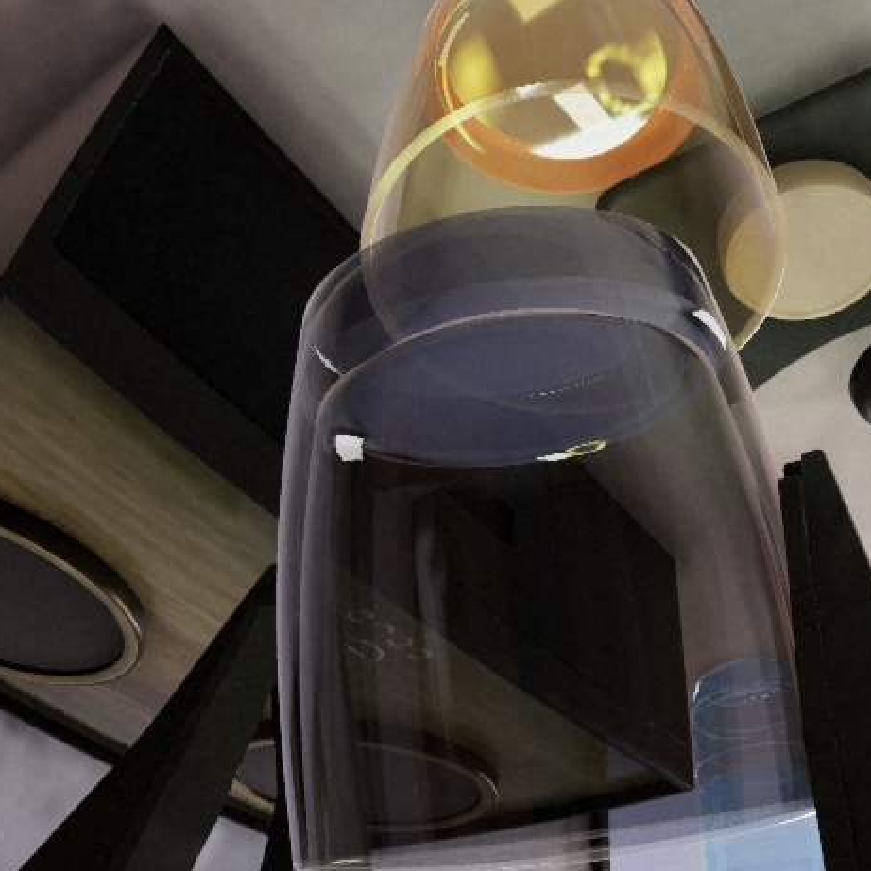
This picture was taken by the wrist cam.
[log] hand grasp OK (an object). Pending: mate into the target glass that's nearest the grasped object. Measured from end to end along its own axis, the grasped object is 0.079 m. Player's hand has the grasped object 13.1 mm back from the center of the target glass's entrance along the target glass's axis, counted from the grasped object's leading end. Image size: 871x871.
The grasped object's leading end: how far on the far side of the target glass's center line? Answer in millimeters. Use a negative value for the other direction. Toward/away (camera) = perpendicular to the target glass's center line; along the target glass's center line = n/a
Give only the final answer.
-2
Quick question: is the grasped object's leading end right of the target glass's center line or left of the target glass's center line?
Left
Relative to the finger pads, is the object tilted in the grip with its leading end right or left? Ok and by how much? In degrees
Left, 2°
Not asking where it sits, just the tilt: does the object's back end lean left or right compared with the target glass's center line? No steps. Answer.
Right
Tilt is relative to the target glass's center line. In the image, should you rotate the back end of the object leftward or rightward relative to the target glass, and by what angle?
Leftward, 7°
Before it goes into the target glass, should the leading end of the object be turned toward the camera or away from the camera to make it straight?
away
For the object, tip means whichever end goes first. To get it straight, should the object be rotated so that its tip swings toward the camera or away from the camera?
Away from the camera
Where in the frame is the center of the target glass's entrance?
(574, 272)
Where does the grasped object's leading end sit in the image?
(504, 315)
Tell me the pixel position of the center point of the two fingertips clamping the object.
(531, 540)
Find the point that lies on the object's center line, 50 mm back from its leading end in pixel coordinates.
(546, 638)
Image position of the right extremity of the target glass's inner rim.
(775, 270)
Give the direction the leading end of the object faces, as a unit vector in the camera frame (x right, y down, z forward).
[-0.11, -0.84, 0.52]
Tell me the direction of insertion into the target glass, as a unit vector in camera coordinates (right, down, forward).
[0.02, -0.64, 0.76]
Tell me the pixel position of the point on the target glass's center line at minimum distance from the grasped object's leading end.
(577, 326)
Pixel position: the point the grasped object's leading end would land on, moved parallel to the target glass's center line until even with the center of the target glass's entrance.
(506, 261)
